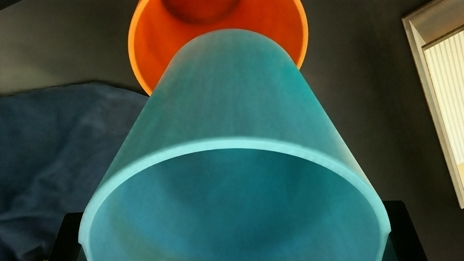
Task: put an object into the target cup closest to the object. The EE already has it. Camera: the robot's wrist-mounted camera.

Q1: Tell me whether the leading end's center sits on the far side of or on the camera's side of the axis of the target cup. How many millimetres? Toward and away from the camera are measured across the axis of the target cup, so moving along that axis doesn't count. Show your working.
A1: Leading end at (231, 90), target cup at (221, 49)
Gap along the axis ≈ 20.6 mm
Pushed straight in, it lands at (224, 64)
Its miss has a component of 15.4 px away from the camera
Scale that way ≈ 1.97 px/mm
Offset = 15.4 / 1.97 = 7.8 mm
Answer: far side, 7.8 mm
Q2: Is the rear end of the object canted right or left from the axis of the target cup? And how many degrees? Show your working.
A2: Leading end at (231, 90)
50 mm back along its center line: (233, 172)
If it were straight, that would be at (256, 177)
The difference has a component of 20.9 px left
At about 3.12 px/mm, that's 20.9 / 3.12 = 6.7 mm
Its rear end leans asin(6.7 / 50) = 8° that way, so its leading end points right
Answer: left, 8°
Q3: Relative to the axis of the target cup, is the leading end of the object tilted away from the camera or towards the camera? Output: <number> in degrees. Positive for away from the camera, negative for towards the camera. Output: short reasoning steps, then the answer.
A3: If it were straight, the object would be seen about 35° from end-on
It's seen about 31° from end-on
Its rear end leans 35 - 31 = 4° towards the camera, so its leading end points away from the camera
Answer: +4
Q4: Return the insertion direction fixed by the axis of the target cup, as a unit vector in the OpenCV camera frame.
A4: [-0.16, -0.63, 0.76]
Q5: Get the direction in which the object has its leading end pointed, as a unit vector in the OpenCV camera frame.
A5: [-0.01, -0.59, 0.81]
